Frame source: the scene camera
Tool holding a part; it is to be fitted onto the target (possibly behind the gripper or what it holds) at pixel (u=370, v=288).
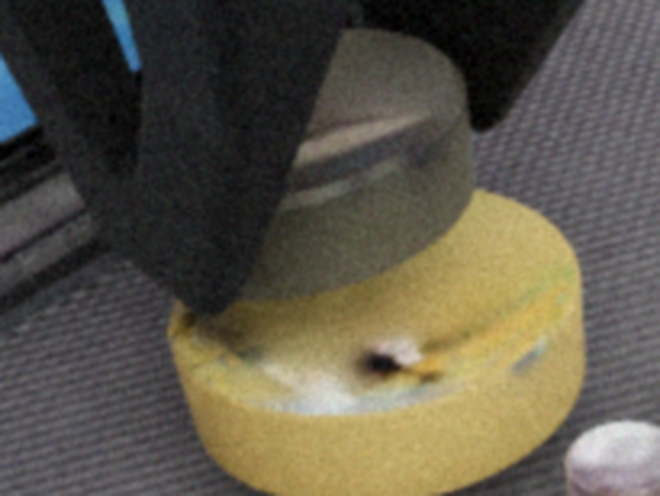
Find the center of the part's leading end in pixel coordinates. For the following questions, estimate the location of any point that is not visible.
(310, 205)
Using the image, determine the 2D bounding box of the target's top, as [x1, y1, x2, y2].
[167, 180, 579, 415]
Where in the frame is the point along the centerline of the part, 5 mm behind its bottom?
(298, 159)
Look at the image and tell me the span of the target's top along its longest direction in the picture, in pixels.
419 px
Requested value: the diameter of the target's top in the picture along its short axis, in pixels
226 px
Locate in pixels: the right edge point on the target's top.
(576, 249)
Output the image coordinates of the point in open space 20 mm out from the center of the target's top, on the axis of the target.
(336, 102)
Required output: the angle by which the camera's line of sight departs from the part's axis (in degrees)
61 deg
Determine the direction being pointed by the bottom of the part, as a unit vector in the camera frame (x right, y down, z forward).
[0.22, 0.86, 0.45]
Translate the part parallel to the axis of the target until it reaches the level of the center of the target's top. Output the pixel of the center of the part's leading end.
(326, 290)
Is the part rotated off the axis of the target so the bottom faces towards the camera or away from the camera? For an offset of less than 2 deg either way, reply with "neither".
neither
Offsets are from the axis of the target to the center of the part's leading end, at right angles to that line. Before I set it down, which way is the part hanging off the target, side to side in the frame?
Left
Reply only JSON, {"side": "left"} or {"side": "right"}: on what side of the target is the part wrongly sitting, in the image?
{"side": "left"}
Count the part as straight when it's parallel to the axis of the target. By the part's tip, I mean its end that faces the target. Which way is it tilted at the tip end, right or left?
right
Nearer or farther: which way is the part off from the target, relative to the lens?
Farther
